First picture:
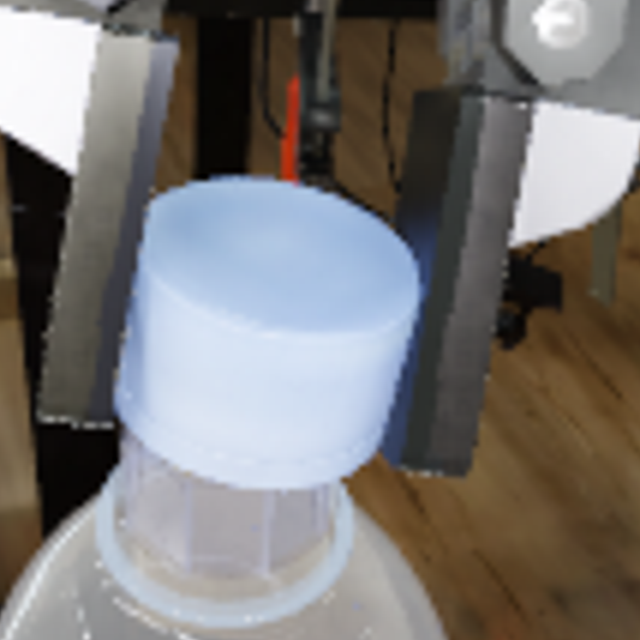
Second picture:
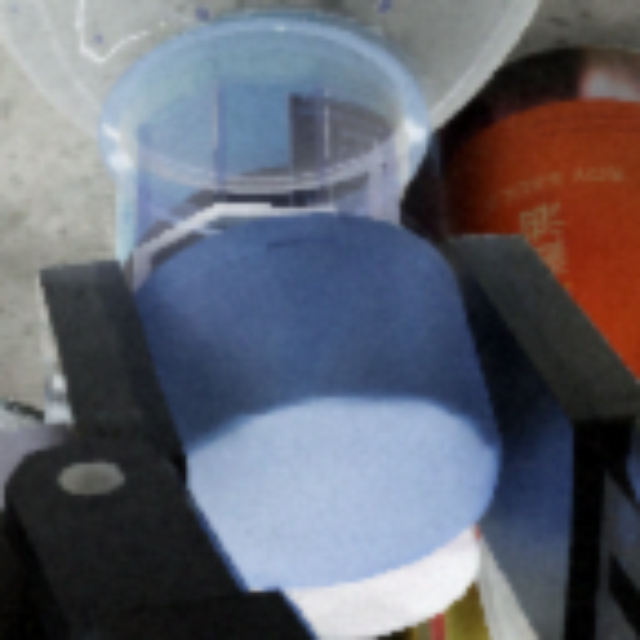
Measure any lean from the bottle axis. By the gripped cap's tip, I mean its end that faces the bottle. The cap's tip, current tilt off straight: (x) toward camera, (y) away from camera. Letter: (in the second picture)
y
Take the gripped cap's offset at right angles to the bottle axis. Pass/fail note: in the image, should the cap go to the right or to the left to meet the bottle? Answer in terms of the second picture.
To the left
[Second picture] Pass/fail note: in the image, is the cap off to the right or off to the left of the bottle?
Off to the right
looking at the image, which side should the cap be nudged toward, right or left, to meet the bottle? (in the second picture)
left
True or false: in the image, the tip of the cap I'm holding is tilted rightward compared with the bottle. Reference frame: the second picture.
False
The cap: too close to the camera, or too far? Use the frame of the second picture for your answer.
Too far
